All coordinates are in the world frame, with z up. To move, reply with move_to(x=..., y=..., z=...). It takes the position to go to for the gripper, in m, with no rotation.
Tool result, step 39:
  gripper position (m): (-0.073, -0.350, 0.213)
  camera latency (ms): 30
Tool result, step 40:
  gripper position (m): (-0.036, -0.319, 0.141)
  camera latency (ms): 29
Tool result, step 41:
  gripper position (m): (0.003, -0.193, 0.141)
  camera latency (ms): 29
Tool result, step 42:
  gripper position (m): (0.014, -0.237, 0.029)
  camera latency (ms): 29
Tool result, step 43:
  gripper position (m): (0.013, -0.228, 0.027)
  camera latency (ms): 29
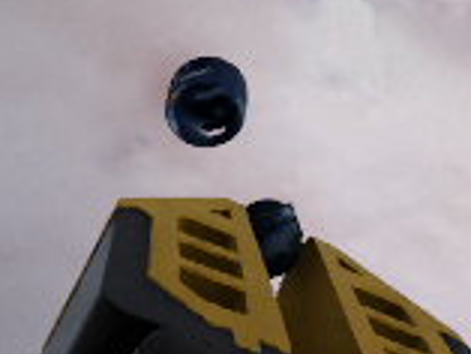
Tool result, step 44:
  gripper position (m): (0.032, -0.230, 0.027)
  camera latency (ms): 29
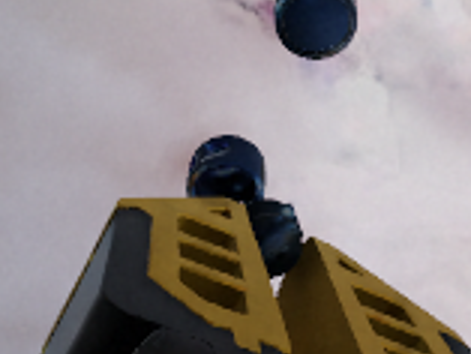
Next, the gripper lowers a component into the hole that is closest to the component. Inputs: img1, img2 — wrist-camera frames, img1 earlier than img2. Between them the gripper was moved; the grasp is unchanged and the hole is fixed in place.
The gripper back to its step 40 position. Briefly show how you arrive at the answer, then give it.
Now at (0.032, -0.230, 0.027)
Move by (-0.068, -0.089, 0.114)
x: 0.032 - 0.068 = -0.036
y: -0.230 - 0.089 = -0.319
z: 0.027 + 0.114 = 0.141
So: move_to(x=-0.036, y=-0.319, z=0.141)
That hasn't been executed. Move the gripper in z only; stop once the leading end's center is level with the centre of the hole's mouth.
move_to(x=0.032, y=-0.230, z=0.016)
